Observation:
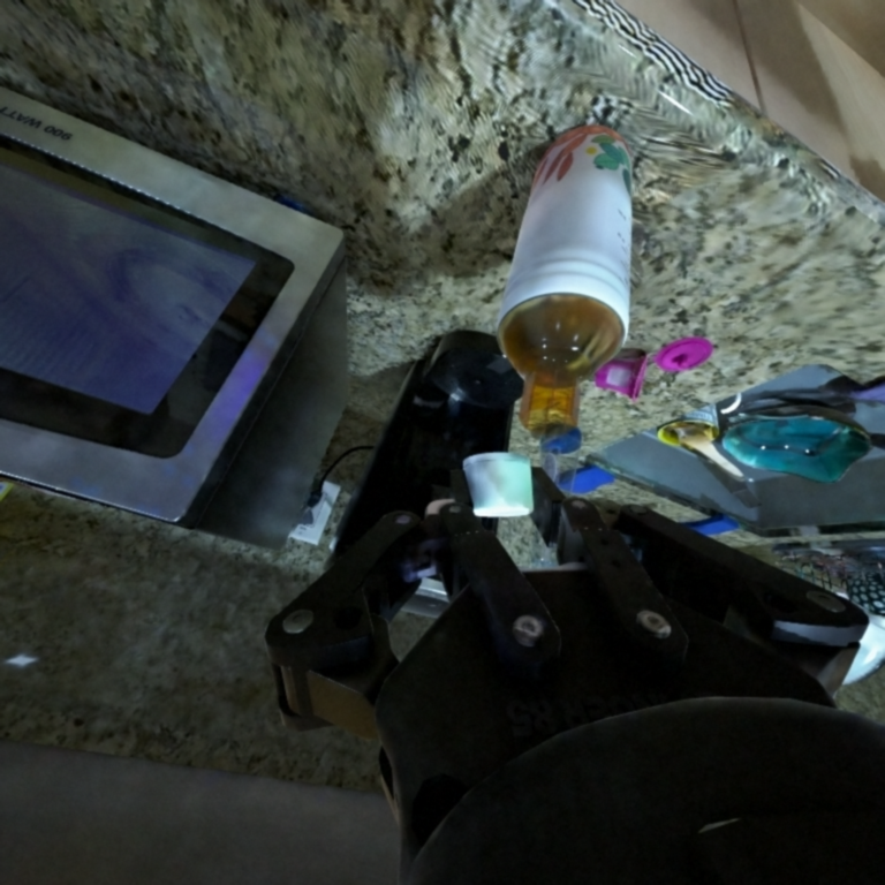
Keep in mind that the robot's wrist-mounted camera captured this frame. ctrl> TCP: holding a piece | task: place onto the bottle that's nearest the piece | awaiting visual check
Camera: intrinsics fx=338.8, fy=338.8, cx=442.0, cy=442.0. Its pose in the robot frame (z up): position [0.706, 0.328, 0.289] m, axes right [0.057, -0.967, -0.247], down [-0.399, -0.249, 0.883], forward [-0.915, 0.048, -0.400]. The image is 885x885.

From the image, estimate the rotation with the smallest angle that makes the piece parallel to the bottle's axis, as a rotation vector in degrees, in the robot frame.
[-13, 5, 0]
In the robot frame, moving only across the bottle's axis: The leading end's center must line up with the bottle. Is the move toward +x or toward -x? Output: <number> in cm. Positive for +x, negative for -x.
+1.30
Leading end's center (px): (496,461)
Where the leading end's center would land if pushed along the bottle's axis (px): (503,425)
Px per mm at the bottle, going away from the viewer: 1.1
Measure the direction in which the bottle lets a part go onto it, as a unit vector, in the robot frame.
[0.00, 0.00, -1.00]
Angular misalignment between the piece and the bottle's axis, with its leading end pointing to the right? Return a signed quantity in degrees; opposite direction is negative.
-12
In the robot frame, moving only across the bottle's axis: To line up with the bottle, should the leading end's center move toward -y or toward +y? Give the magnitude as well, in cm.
-y, 1.81 cm
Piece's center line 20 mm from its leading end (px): (497,502)
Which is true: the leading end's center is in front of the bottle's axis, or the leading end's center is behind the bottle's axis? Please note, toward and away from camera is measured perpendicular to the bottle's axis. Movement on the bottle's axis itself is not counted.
Behind
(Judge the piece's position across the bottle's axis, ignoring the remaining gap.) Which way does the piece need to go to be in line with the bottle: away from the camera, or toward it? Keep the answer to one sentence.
It needs to go toward the camera.
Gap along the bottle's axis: 2.03 cm
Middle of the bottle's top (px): (547,422)
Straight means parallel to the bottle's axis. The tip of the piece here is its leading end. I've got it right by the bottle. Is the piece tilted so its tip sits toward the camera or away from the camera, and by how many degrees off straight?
Tip toward the camera, 8°
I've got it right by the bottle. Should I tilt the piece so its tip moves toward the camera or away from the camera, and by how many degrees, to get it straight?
Tip away from the camera, 8°
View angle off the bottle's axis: 60 deg
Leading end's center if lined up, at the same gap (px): (541,461)
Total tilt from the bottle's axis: 14 deg
